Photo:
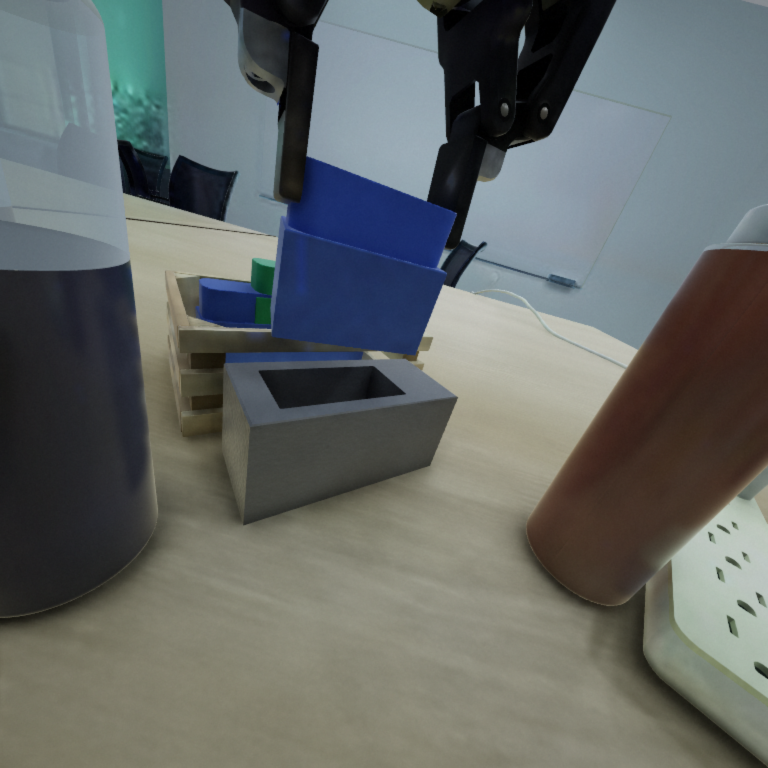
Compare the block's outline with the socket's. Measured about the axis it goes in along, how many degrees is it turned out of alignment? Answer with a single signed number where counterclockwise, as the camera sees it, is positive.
-14.6 degrees
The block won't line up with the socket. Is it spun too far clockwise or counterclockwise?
It's spun 14.6° too far clockwise.
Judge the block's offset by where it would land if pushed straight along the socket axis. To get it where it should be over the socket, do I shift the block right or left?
right
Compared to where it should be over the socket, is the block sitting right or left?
left
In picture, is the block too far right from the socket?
No
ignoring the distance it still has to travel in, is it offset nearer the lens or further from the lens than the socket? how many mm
further from the lens, 5.0 mm
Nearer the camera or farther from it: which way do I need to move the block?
Nearer the camera.
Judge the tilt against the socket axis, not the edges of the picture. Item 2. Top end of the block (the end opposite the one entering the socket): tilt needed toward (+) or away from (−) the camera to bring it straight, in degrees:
-4.5°
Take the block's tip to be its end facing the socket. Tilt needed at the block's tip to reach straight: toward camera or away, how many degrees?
Toward, 4.5°
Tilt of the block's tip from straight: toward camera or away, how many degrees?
Away, 4.5°
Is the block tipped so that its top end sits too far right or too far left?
right
